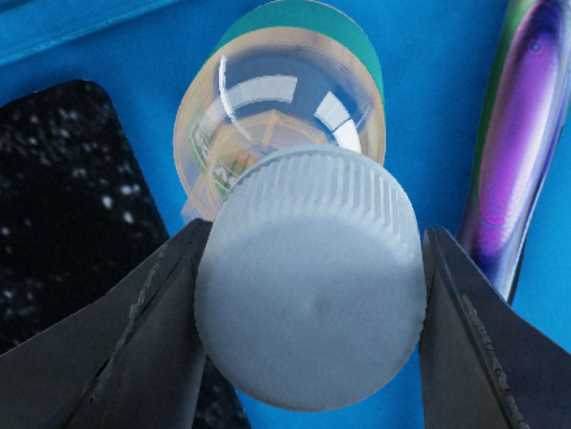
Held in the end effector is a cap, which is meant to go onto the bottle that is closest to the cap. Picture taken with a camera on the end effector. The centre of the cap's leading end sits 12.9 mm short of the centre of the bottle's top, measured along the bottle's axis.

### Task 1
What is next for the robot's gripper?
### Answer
Shift the cap 0.97 cm left and 0.33 cm away from the camera. Then push it straight on.
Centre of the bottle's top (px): (260, 217)
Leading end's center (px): (316, 241)
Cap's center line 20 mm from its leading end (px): (310, 301)
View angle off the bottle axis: 23°
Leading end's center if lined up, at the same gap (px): (251, 249)
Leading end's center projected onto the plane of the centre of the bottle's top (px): (320, 210)
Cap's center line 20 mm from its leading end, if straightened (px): (310, 301)
